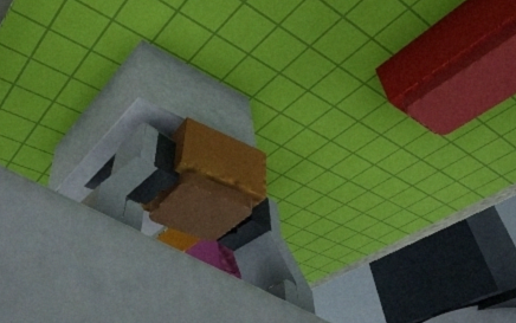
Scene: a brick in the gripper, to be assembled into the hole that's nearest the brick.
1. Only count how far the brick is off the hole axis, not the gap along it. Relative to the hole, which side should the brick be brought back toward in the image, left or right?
Left

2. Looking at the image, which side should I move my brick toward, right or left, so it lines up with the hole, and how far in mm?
Left, 23 mm

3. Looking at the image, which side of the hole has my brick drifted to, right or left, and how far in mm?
Right, 23 mm

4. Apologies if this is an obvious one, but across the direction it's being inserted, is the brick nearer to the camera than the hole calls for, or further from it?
nearer

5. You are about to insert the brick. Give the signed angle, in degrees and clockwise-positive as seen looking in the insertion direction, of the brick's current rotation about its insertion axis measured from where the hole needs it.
-7.3°

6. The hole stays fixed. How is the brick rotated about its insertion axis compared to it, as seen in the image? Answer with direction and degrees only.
counterclockwise 7.3 degrees

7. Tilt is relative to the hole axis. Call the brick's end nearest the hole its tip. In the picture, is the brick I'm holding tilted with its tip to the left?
No

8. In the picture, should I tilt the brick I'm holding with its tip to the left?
Yes

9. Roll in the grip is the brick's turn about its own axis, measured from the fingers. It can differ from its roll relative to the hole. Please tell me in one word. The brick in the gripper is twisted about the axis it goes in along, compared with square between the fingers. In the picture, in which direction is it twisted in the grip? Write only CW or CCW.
CCW

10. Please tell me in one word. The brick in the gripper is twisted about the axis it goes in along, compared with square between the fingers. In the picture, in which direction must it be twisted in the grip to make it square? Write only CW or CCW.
CW

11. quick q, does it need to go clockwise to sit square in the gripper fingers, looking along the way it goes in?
yes
